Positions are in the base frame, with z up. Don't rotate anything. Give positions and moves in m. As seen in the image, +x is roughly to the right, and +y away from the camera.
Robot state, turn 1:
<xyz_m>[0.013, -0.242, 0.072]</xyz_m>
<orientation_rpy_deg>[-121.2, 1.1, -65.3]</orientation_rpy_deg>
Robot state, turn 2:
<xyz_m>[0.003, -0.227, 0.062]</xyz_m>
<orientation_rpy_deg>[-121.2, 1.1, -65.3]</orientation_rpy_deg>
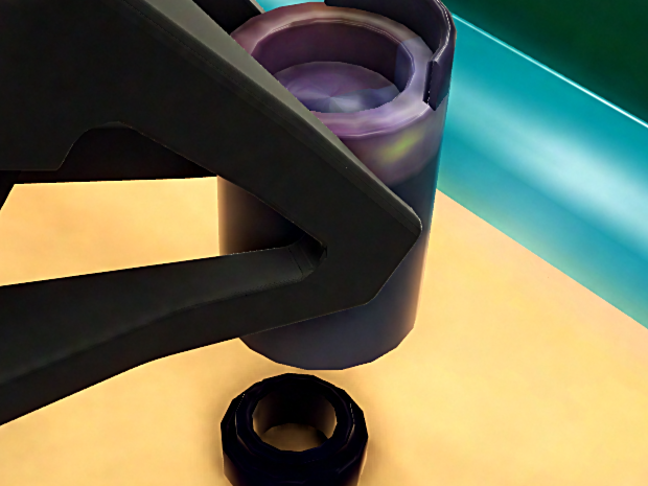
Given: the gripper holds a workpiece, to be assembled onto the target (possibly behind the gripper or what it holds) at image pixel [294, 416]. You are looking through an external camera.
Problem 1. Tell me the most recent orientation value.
[-121.2, 1.1, -65.3]

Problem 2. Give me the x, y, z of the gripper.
[0.003, -0.227, 0.062]

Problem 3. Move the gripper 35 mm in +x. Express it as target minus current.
[0.035, 0.000, 0.000]

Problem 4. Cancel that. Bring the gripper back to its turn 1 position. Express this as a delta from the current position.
[0.010, -0.015, 0.010]
